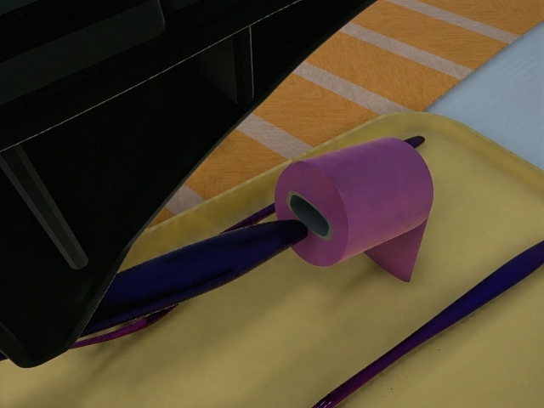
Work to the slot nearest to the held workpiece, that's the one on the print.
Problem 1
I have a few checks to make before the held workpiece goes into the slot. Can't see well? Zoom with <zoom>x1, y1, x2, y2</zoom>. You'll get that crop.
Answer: <zoom>110, 30, 370, 290</zoom>
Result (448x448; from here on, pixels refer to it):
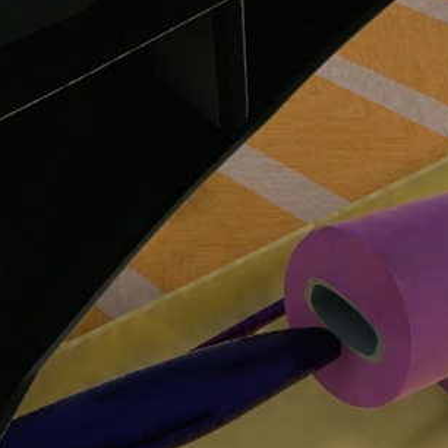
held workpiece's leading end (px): (336, 338)
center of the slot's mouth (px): (343, 319)
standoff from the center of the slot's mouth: 0 mm
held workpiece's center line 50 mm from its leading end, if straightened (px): (115, 422)
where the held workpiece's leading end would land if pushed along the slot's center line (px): (338, 338)
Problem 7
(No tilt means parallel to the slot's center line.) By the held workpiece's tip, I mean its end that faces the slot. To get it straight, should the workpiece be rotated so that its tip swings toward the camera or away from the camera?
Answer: Away from the camera
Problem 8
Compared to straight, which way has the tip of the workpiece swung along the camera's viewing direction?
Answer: Toward the camera
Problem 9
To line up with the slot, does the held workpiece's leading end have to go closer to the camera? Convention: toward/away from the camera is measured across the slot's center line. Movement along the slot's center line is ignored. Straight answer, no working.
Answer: yes
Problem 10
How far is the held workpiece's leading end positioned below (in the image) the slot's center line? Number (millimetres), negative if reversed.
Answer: 3
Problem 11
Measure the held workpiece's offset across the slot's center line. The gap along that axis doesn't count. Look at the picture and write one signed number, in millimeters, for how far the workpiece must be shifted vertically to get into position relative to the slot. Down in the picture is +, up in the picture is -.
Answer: -3 mm
